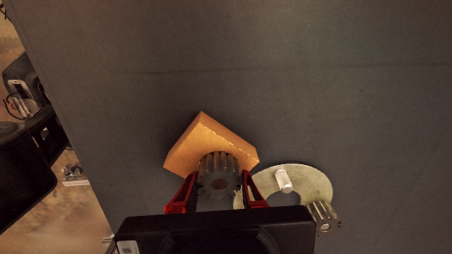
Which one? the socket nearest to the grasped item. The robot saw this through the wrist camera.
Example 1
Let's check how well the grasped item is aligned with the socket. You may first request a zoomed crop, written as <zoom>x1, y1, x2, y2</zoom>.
<zoom>170, 110, 270, 210</zoom>
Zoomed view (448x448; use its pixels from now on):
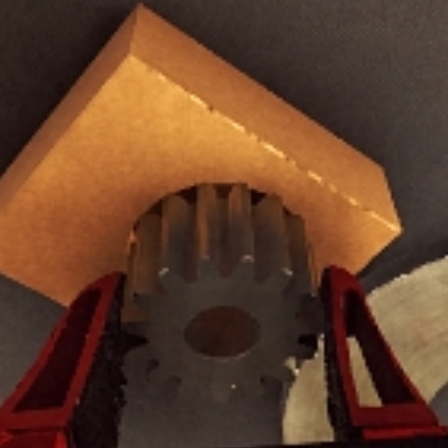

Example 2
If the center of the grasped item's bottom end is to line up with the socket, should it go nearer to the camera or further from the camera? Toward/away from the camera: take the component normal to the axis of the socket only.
Further

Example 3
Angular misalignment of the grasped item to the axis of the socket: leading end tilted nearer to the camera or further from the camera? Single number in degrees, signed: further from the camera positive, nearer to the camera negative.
-1
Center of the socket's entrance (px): [217, 257]
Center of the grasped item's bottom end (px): [221, 252]
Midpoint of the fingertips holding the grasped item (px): [223, 273]
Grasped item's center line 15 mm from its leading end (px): [222, 298]
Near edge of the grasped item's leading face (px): [220, 179]
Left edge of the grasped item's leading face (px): [129, 254]
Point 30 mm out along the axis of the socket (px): [218, 353]
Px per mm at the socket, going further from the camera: 3.3
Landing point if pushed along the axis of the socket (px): [220, 246]
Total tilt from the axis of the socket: 1°
